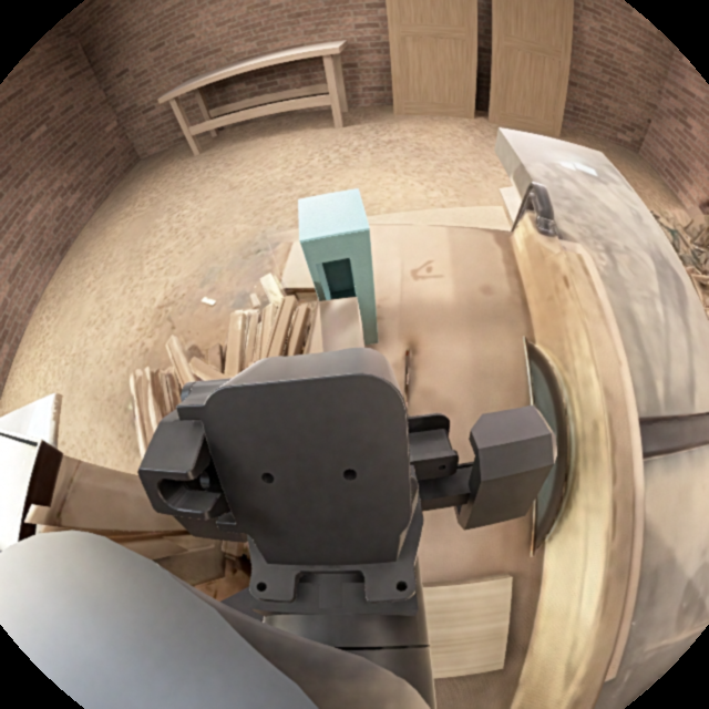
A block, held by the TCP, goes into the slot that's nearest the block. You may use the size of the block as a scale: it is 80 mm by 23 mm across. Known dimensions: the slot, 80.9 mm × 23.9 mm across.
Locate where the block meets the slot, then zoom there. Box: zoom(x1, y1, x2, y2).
zoom(250, 200, 430, 380)
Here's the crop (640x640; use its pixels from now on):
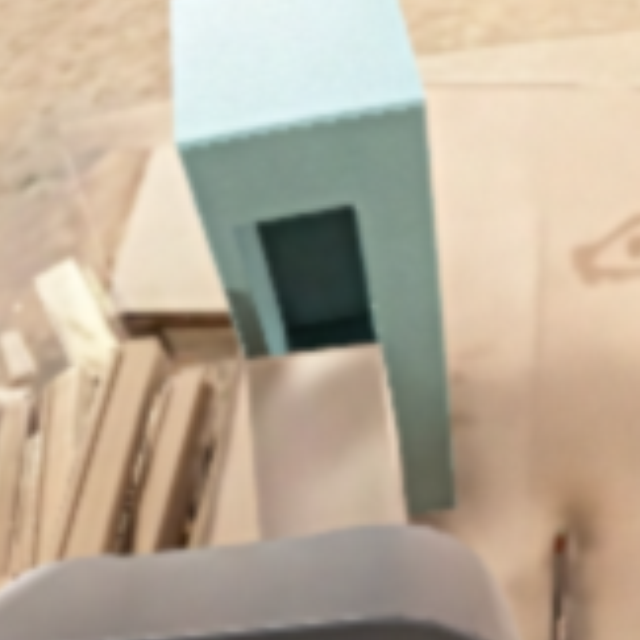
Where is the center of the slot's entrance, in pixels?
(322,341)
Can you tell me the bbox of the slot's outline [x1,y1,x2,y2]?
[232, 204, 392, 446]
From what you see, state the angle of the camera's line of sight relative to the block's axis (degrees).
75 deg
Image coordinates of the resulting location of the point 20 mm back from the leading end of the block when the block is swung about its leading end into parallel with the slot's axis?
(347,492)
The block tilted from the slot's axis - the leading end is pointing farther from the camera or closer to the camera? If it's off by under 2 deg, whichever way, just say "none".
closer
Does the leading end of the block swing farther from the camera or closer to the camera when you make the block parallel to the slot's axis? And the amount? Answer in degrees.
farther, 20 deg
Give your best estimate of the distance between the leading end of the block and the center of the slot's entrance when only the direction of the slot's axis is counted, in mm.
22 mm
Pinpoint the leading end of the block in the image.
(334,408)
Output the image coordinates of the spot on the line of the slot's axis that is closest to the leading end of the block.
(334,422)
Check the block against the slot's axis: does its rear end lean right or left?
left
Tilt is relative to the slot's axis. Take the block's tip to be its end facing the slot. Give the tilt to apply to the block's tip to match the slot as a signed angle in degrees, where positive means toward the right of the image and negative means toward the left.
-3°
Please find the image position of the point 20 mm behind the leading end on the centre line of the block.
(343,505)
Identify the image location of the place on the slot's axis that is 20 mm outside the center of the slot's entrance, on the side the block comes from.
(333,416)
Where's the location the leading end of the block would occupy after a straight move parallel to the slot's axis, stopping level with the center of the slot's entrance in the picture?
(322,326)
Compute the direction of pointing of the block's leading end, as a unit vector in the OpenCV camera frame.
[-0.10, -0.99, 0.12]
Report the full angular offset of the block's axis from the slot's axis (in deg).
20 deg
